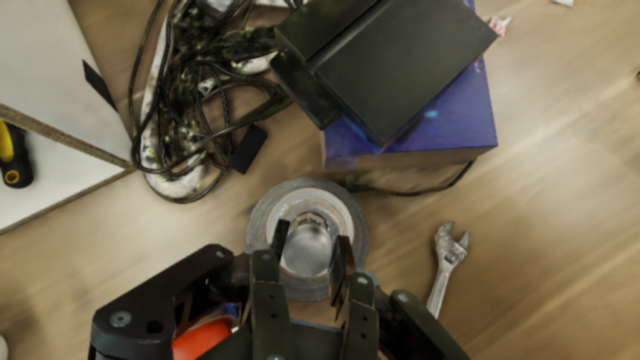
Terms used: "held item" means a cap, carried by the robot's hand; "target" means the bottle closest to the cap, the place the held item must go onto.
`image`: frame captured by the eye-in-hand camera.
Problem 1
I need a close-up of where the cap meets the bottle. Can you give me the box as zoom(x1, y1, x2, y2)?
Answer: zoom(250, 180, 380, 310)
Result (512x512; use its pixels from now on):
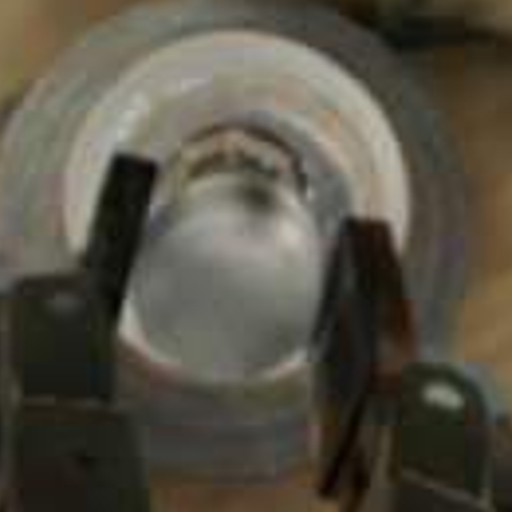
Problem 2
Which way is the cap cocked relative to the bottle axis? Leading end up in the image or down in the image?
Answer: Up
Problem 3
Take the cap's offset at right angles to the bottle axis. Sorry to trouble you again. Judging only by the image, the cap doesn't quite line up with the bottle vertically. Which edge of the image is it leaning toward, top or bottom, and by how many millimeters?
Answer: Bottom, 8 mm
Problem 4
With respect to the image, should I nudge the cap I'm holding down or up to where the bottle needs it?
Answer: up
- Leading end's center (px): (230, 259)
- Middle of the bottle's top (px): (230, 202)
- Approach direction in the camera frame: [-0.02, 0.18, 0.98]
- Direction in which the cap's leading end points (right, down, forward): [-0.03, -0.27, 0.96]
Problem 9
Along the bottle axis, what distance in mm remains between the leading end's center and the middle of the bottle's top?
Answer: Unclear when looking along the axis: probably 0 to 14 mm. A look from the side would help.
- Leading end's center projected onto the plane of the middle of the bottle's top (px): (230, 259)
